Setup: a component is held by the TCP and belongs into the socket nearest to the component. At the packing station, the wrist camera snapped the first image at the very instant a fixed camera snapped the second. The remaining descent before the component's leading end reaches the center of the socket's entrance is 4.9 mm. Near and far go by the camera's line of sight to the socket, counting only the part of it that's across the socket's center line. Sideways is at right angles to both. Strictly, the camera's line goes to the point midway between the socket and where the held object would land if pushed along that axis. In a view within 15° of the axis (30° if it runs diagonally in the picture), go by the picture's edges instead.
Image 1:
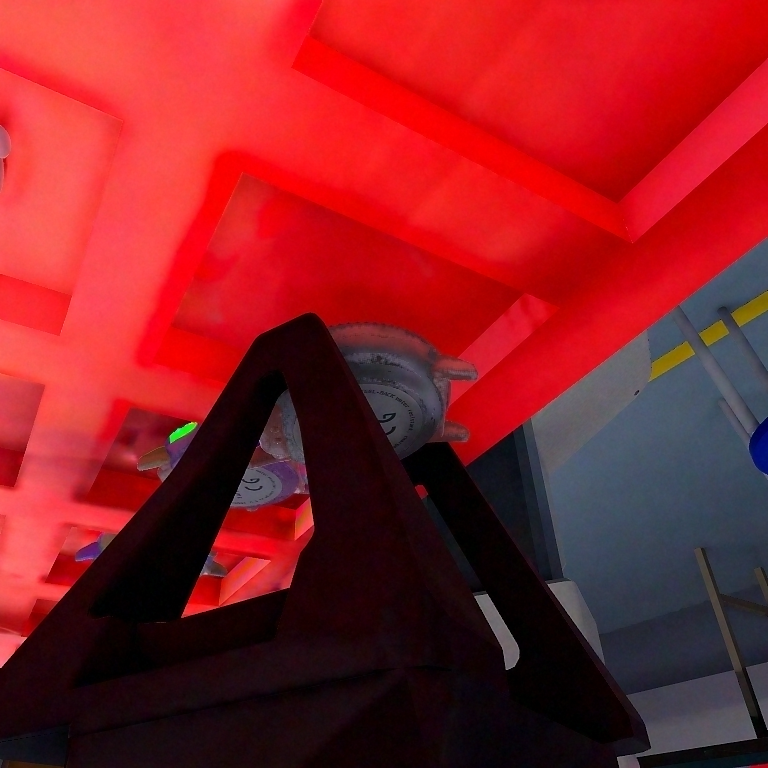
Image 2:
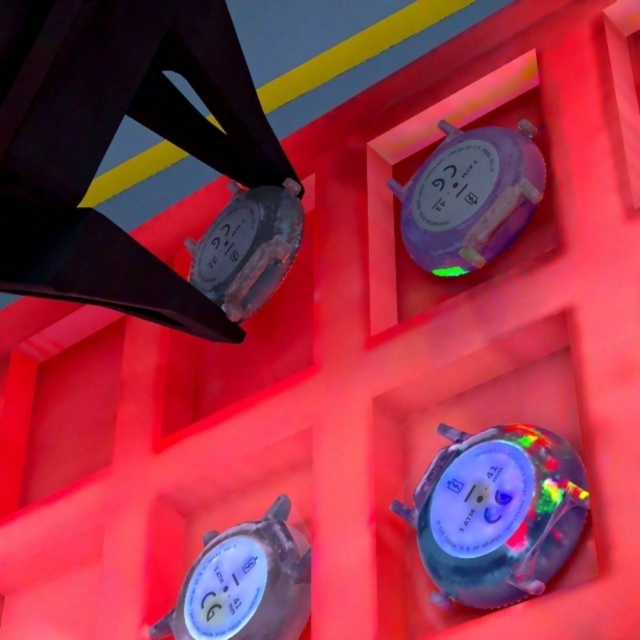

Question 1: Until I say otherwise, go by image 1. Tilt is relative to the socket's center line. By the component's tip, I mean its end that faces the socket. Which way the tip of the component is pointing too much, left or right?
It points too much to the left.
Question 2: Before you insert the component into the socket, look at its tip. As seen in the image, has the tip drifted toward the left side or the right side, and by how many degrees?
The left side, 6 degrees
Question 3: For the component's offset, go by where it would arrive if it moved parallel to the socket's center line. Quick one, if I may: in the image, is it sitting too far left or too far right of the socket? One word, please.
right
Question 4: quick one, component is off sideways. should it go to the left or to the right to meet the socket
to the left
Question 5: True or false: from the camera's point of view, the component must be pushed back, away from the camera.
False
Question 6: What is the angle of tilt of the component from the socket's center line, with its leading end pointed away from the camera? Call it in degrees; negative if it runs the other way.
6
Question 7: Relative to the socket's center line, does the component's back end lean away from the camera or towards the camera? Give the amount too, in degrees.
6° towards
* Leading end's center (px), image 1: (352, 388)
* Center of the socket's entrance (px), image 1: (349, 335)
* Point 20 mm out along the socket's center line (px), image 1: (349, 414)
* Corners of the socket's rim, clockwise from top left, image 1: (239, 168), (561, 306), (415, 436), (151, 361)
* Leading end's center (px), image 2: (256, 262)
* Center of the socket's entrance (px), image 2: (239, 304)
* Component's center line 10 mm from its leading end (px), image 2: (229, 245)
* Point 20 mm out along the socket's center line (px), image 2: (189, 269)
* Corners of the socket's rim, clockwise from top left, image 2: (175, 253), (316, 171), (314, 365), (159, 442)
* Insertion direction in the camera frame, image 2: [0.64, 0.48, 0.60]
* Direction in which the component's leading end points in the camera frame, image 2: [0.74, 0.46, 0.49]
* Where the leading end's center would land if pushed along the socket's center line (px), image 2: (268, 271)
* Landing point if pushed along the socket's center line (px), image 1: (352, 371)
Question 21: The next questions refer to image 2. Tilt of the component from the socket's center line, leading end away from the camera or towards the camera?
Towards
